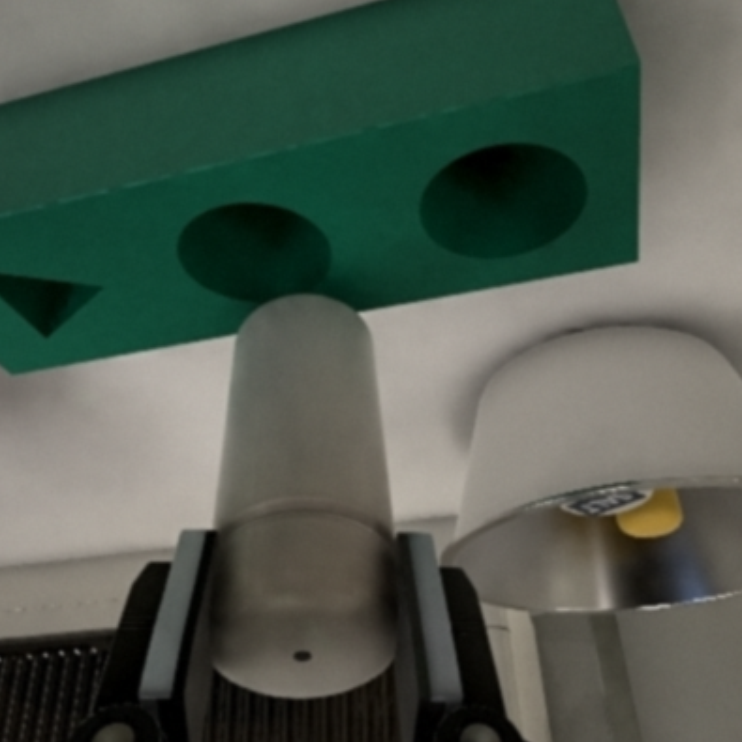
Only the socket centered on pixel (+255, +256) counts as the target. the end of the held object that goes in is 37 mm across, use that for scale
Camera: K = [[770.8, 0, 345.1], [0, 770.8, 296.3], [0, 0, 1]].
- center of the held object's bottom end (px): [304, 345]
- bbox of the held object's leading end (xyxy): [237, 290, 371, 394]
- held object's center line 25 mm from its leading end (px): [304, 411]
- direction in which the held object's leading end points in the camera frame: [-0.04, -0.58, 0.81]
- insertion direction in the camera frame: [-0.01, -0.80, 0.60]
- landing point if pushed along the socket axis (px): [305, 306]
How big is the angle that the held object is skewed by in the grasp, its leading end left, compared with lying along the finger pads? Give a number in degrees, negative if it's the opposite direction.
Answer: +1
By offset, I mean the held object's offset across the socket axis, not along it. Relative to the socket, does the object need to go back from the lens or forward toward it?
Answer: Forward toward the lens, 21 mm.
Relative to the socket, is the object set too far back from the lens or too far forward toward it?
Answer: Too far back from the lens, 21 mm.
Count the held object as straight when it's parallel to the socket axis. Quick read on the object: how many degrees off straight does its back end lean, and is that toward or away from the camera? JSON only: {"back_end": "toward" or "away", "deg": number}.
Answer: {"back_end": "toward", "deg": 18}
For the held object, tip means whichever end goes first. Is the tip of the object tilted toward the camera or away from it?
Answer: away
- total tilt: 18°
